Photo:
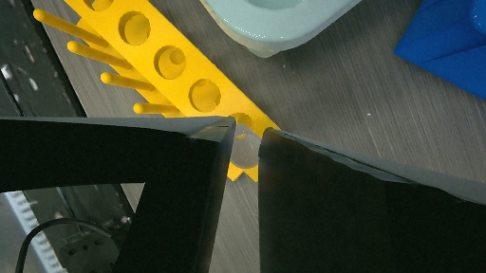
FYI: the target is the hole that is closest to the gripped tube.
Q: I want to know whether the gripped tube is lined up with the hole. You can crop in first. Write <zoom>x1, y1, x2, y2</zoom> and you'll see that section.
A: <zoom>200, 80, 300, 180</zoom>
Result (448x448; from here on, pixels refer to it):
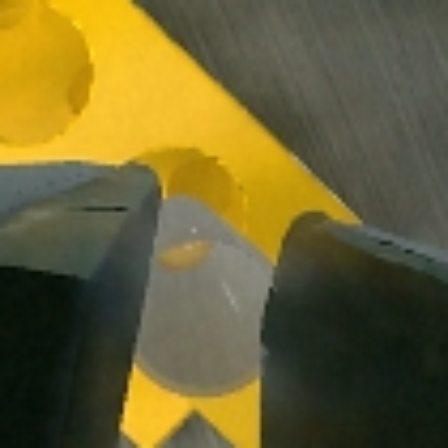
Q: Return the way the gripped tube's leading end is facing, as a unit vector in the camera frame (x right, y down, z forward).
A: [-0.04, -0.10, 0.99]
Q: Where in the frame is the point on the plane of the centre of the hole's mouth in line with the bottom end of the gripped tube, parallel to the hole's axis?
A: (180, 230)
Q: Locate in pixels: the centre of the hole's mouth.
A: (174, 219)
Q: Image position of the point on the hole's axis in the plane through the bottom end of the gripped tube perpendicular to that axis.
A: (172, 221)
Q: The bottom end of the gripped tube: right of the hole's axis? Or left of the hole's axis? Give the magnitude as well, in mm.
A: Right, 0.9 mm
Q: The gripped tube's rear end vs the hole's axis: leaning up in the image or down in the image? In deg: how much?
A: Up, 1 degree
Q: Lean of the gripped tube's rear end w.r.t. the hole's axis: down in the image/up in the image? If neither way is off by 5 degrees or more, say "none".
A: none
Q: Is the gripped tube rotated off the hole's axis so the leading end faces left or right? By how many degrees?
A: Left, 5 degrees
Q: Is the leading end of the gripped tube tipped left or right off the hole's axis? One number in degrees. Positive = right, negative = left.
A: -5
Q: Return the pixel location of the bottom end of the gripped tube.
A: (179, 232)
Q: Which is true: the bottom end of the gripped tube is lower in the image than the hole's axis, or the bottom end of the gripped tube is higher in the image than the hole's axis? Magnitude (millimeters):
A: Lower, 1.7 mm
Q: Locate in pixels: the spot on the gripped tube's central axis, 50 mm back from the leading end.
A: (191, 272)
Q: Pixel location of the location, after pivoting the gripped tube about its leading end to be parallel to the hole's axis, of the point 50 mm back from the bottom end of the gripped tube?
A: (141, 284)
